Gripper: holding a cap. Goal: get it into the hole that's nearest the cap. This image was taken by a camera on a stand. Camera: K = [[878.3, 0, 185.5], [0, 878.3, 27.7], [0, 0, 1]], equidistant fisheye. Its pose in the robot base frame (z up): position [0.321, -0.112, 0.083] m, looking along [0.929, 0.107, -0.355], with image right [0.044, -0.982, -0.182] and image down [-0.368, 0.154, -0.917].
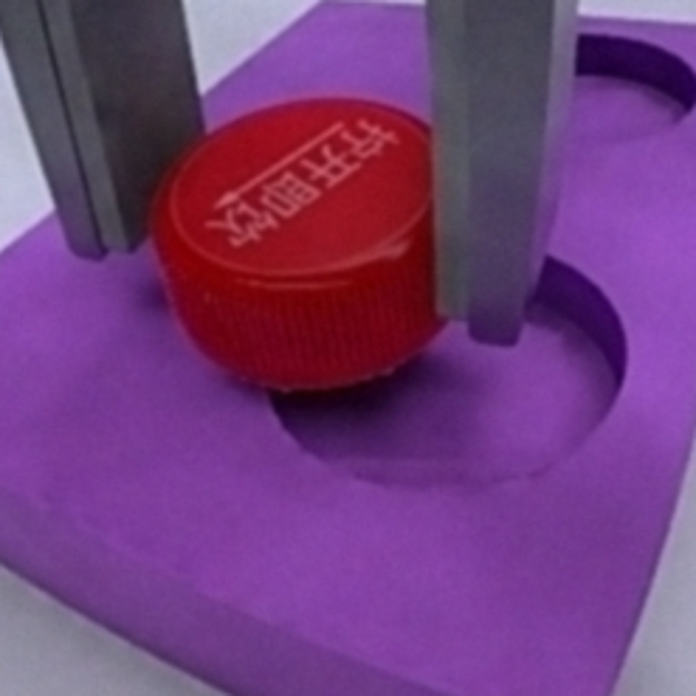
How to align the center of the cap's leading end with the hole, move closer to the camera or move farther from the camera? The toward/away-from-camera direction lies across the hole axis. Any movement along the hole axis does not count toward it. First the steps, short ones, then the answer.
Bottom at [320, 274], hole at [445, 346]
Gap along the axis ≈ 5.1 mm
Pushed straight in, it lands at [325, 313]
Its miss has a component of 45.6 px farther from the camera
Scale that way ≈ 6.63 px/mm
Offset = 45.6 / 6.63 = 6.9 mm
Answer: Closer
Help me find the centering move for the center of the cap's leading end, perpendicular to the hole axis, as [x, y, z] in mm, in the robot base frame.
[-7.9, -11.0, 0.0]
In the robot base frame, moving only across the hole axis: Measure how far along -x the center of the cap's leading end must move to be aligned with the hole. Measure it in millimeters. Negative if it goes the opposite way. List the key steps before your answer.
Move right ≈ 11.7 mm, along [-0.09, -1.00, 0.00]
Move farther from the camera ≈ -6.9 mm, along [1.00, -0.09, 0.00]
x: 11.7 × -0.09 + -6.9 × 1.0 = -8.0 mm
Answer: +8.0
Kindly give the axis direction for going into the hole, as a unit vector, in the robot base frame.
[0.00, 0.00, -1.00]
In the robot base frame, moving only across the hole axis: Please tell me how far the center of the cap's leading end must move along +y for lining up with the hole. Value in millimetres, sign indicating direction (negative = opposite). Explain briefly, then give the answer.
Move right ≈ 11.7 mm, along [-0.09, -1.00, 0.00]
Move farther from the camera ≈ -6.9 mm, along [1.00, -0.09, 0.00]
y: 11.7 × -1.0 + -6.9 × -0.09 = -11.1 mm
Answer: -11.1
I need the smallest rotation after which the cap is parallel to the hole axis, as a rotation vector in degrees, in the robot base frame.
[2, 6, 0]
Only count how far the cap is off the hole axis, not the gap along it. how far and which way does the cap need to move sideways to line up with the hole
11.7 mm right
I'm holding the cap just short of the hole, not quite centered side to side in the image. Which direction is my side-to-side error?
Leftward.
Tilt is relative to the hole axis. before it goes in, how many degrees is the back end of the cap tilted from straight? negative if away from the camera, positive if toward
+6°
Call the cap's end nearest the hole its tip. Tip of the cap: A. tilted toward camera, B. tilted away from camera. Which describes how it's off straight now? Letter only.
B
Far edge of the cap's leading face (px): [318, 182]
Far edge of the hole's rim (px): [428, 240]
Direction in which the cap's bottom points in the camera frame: [0.22, 0.87, 0.45]
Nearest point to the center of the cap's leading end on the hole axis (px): [444, 307]
